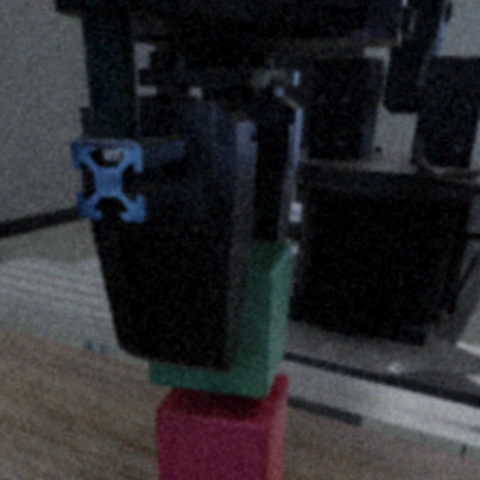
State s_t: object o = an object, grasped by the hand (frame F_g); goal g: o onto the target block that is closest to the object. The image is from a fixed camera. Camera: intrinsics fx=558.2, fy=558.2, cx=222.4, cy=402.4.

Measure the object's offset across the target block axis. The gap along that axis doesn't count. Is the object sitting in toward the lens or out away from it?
out

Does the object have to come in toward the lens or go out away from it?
in

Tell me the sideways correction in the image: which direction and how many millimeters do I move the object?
Right, 1 mm

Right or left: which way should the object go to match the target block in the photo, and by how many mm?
Right, 1 mm

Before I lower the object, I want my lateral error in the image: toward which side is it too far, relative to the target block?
The left.
